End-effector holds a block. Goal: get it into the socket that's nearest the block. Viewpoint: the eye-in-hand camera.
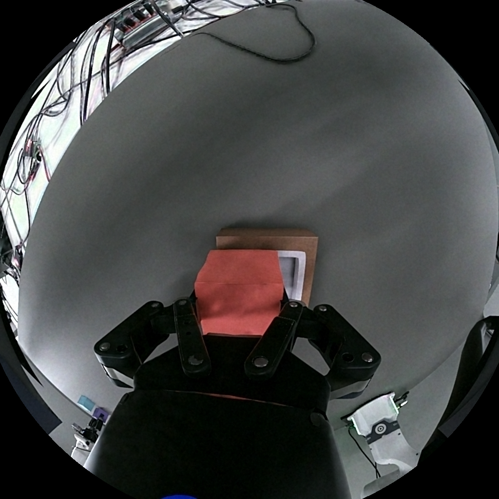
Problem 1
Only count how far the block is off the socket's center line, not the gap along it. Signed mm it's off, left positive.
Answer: 21.4 mm
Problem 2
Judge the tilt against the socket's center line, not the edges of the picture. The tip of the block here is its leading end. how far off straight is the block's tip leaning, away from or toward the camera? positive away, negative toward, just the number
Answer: -2°
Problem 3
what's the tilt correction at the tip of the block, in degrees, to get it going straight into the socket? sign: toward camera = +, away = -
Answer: -2°
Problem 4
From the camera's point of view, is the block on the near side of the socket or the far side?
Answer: The near side.
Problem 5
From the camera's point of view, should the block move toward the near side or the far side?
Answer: Toward the far side.
